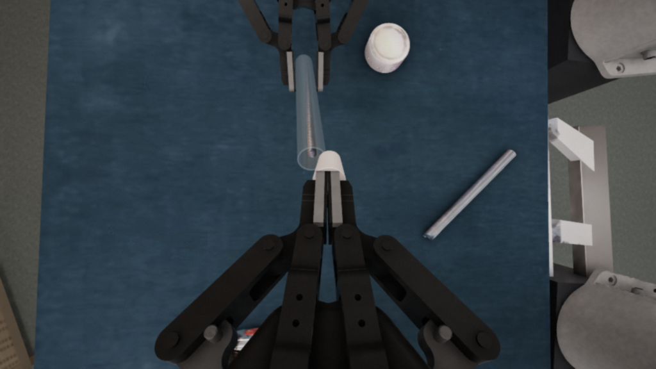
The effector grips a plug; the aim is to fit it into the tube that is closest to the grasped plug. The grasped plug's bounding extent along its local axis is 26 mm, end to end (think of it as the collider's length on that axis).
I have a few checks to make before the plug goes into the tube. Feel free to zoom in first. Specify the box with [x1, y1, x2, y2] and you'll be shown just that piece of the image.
[270, 100, 370, 200]
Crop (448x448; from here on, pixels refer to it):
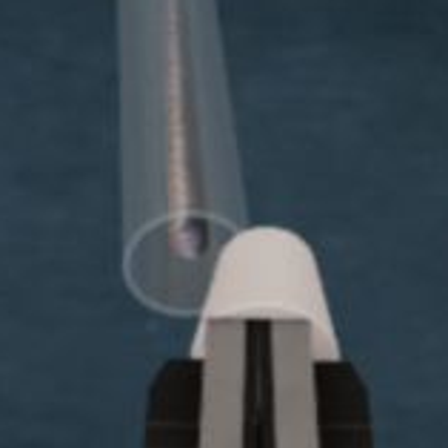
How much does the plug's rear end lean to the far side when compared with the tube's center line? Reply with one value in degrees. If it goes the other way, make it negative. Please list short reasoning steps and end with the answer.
If it were straight, the plug would be seen about 38° from end-on
It's seen about 32° from end-on
Its rear end leans 38 - 32 = 6° to the near side, so its leading end points to the far side
=> -6
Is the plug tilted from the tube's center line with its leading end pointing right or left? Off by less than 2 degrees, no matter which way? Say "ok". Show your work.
Leading end at [266, 267]
10 mm back along its center line: [265, 303]
If it were straight, that would be at [273, 308]
The difference has a component of 7.2 px left
At about 6.71 px/mm, that's 7.2 / 6.71 = 1.1 mm
Its rear end leans asin(1.1 / 10) = 6° that way, so its leading end points right
=> Right
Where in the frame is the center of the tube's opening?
[189, 267]
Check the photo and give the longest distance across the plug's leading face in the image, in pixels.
99 px
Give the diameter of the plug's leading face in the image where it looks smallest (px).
84 px
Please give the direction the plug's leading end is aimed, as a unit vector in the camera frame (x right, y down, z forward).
[0.01, -0.61, 0.79]
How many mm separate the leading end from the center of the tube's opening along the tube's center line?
5.4 mm
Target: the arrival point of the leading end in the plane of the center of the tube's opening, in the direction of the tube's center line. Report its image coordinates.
[263, 246]
